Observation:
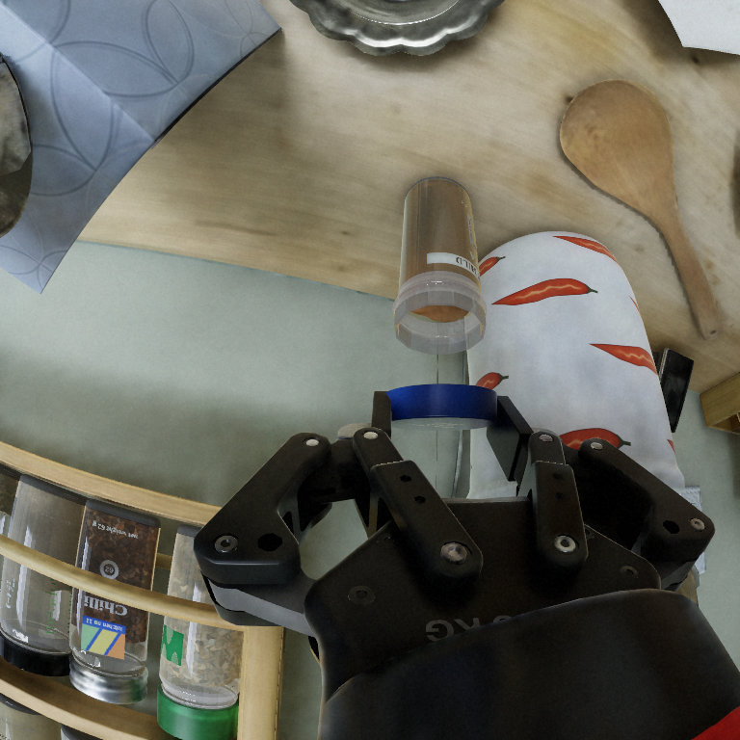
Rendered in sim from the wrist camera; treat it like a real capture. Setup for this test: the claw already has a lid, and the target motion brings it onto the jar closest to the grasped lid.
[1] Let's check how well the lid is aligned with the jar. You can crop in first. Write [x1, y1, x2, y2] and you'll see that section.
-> [330, 270, 540, 480]
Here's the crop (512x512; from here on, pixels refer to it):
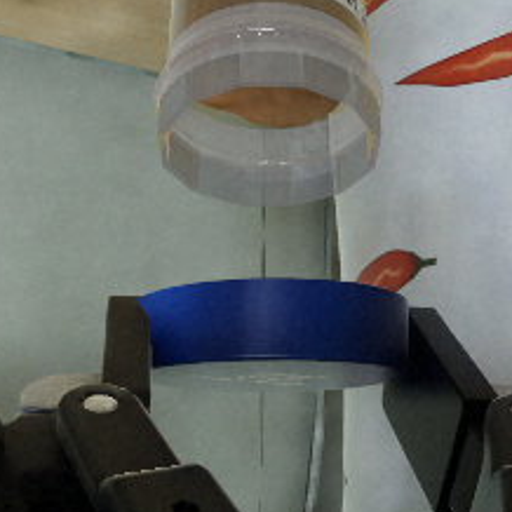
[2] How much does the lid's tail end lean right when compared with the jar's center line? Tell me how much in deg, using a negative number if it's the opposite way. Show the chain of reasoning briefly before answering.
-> Leading end at [270, 308]
10 mm back along its center line: [270, 362]
If it were straight, that would be at [270, 359]
The difference has a component of 0.9 px right
At about 5.59 px/mm, that's 0.9 / 5.59 = 0.2 mm
Its tail end leans asin(0.2 / 10) = 1° that way, so its leading end points left
=> +1
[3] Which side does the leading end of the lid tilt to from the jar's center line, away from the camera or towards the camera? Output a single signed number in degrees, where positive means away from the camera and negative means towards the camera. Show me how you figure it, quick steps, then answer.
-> If it were straight, the lid would be seen about 66° from end-on
It's seen about 79° from end-on
Its tail end leans 79 - 66 = 13° away from the camera, so its leading end points towards the camera
=> -13
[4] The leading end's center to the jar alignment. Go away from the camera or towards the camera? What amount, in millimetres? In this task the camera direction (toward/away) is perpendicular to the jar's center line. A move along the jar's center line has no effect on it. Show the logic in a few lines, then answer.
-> Leading end at [270, 308], jar at [269, 150]
Gap along the axis ≈ 32.6 mm
Pushed straight on, it lands at [269, 157]
Its miss has a component of 7.1 px away from the camera
Scale that way ≈ 2.81 px/mm
Offset = 7.1 / 2.81 = 2.5 mm
=> Towards, 2.5 mm
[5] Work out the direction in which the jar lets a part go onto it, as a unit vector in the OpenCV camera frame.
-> [0.09, -0.88, 0.46]
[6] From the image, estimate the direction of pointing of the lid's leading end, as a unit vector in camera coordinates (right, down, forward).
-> [0.03, -0.97, 0.26]
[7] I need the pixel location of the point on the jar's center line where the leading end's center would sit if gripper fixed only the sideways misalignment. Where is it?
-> [269, 302]
